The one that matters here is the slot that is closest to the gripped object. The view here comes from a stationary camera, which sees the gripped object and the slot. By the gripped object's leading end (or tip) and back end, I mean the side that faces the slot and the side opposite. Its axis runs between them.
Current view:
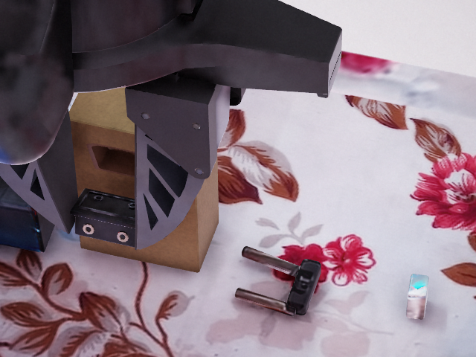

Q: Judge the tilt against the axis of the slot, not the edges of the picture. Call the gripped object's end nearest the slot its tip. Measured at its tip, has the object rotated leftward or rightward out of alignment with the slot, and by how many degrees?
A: Rightward, 5.2°
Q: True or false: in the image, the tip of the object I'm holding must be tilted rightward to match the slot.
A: False
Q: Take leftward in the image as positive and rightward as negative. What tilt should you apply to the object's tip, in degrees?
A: 5.2°
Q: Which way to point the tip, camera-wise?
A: Toward the camera.
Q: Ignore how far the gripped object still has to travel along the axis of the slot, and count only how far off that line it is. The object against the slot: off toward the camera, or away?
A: away
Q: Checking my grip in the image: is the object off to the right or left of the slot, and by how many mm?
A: Right, 3.1 mm
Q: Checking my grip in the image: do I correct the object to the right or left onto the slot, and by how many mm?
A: Left, 3.1 mm
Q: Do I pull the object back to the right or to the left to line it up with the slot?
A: left
